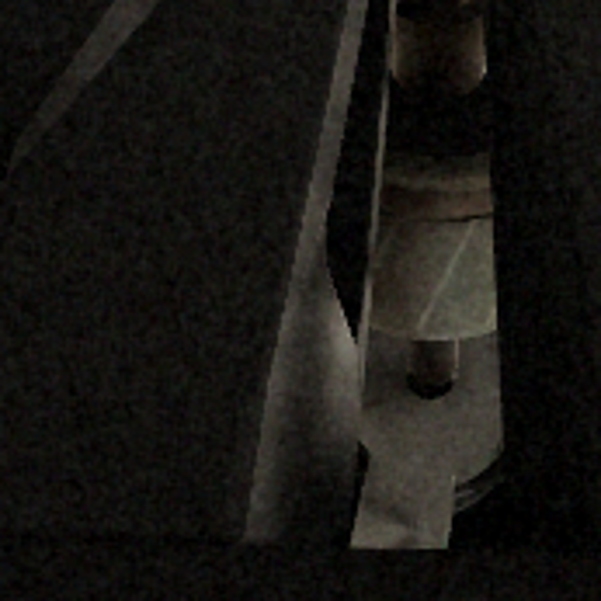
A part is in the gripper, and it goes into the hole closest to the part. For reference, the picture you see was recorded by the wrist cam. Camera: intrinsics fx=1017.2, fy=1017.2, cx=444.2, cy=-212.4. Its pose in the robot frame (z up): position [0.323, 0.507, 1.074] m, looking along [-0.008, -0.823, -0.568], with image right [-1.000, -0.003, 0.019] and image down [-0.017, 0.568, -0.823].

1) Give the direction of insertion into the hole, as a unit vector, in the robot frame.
[0.00, 0.00, -1.00]
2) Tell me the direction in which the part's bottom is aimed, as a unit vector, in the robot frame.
[0.00, 0.08, -1.00]
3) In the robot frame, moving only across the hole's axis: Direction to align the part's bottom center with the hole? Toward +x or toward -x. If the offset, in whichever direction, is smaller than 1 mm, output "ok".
ok
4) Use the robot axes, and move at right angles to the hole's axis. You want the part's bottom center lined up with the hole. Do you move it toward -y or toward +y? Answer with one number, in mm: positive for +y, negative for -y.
-0.6
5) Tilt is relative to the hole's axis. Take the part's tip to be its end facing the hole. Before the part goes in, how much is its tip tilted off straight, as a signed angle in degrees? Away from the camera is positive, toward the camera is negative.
-5°
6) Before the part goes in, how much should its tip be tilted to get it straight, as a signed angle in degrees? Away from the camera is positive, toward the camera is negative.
+5°
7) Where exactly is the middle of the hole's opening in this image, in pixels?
(430, 372)
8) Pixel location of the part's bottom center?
(433, 361)
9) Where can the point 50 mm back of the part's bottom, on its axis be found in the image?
(437, 145)
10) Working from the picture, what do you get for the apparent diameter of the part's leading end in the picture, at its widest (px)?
49 px
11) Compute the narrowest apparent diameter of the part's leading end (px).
48 px
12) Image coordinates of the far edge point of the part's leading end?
(433, 338)
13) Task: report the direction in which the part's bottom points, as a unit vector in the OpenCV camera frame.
[-0.02, 0.87, 0.50]
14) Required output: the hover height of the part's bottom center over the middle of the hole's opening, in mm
4.5 mm
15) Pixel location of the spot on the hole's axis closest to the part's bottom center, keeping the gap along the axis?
(430, 358)
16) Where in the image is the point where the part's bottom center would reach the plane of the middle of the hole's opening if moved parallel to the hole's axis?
(432, 375)
